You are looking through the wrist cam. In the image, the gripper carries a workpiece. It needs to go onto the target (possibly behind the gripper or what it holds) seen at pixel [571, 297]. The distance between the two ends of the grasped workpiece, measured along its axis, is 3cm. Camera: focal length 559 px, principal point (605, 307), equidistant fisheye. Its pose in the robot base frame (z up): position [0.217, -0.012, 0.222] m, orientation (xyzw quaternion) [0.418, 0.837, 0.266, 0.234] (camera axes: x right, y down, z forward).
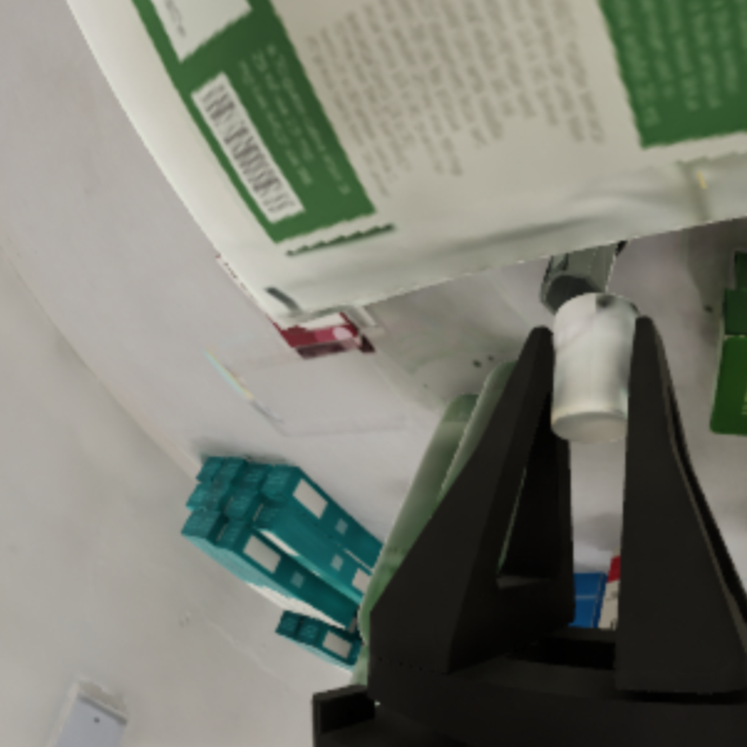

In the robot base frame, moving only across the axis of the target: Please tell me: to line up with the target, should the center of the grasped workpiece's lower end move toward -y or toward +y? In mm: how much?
-y, 6.9 mm

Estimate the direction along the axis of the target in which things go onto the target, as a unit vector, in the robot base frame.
[0.00, 0.00, -1.00]

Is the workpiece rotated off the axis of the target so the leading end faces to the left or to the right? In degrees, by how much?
left, 10°

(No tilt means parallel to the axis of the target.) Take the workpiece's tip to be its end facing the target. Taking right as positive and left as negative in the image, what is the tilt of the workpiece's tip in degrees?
-10°

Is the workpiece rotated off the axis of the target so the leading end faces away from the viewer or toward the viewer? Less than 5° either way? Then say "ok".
toward

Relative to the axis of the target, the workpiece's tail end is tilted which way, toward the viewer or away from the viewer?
away
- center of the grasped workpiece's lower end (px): (597, 318)
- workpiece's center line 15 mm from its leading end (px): (594, 371)
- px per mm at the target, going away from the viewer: 3.0
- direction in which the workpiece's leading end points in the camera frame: [0.05, -0.80, 0.60]
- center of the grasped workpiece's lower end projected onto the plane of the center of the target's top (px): (602, 302)
